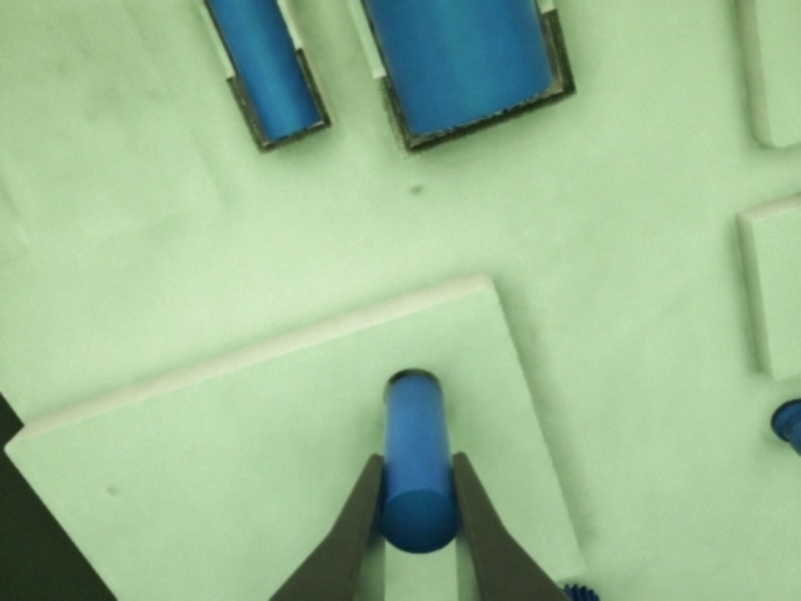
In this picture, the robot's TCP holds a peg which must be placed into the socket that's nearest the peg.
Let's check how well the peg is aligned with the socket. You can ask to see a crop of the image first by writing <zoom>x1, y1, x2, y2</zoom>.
<zoom>280, 290, 570, 580</zoom>
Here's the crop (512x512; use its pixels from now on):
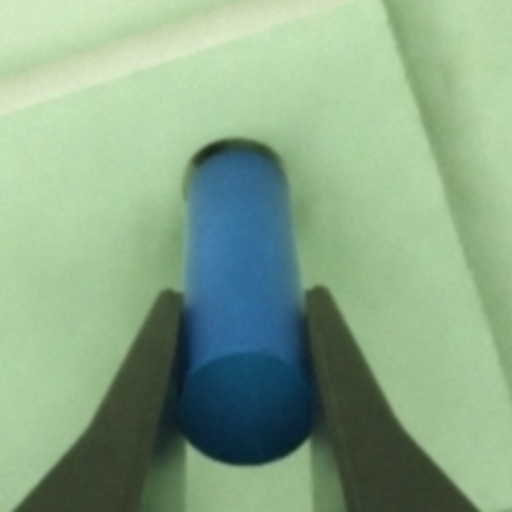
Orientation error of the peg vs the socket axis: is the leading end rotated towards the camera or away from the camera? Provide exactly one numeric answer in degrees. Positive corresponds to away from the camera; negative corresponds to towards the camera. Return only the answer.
+5
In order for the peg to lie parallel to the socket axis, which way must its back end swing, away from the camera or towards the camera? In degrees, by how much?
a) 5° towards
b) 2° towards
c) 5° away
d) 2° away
c
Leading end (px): (238, 194)
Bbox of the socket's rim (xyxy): [183, 139, 289, 231]
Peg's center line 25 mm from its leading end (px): (242, 283)
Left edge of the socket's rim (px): (182, 186)
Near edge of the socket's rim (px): (235, 138)
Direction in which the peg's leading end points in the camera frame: [0.01, -0.31, 0.95]
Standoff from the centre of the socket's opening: 1.9 mm
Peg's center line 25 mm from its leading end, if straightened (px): (240, 297)
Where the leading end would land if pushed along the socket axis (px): (238, 187)
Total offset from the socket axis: 0.5 mm
